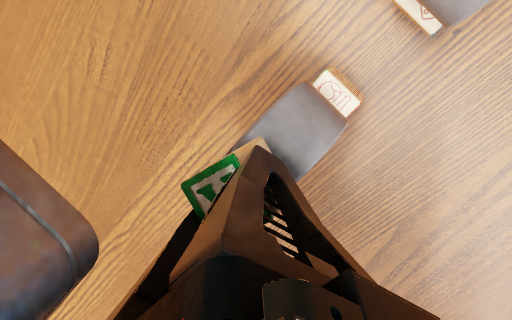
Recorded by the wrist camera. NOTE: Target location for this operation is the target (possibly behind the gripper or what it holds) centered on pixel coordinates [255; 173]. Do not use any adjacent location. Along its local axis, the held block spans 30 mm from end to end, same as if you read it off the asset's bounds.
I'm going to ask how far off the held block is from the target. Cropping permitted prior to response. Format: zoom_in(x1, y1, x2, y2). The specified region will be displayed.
zoom_in(190, 100, 300, 210)
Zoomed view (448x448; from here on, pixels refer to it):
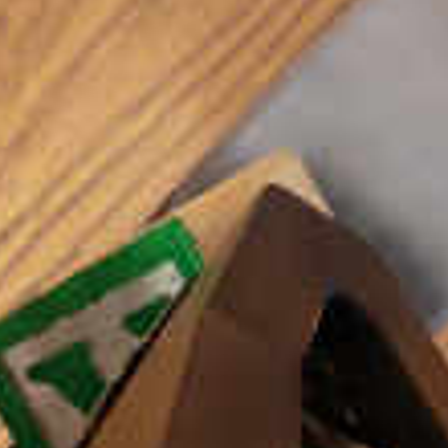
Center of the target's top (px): (266, 299)
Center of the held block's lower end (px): (255, 315)
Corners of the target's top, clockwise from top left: (211, 150), (416, 351), (318, 441), (123, 248)
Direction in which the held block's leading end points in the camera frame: [0.36, -0.27, 0.89]
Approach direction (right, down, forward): [0.34, -0.32, 0.89]
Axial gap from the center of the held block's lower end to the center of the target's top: 3.7 mm
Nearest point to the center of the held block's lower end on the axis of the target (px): (255, 310)
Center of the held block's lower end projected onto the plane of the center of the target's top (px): (267, 303)
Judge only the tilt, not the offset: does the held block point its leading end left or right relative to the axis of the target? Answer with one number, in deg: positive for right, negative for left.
1.5
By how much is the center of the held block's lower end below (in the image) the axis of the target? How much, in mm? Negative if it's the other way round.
0.6
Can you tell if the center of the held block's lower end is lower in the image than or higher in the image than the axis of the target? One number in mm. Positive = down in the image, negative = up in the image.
0.6
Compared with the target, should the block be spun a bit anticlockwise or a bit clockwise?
anticlockwise
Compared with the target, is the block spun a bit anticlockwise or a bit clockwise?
clockwise
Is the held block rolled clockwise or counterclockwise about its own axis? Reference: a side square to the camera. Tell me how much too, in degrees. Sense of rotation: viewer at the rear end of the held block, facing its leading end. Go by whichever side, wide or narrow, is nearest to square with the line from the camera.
10.7° clockwise
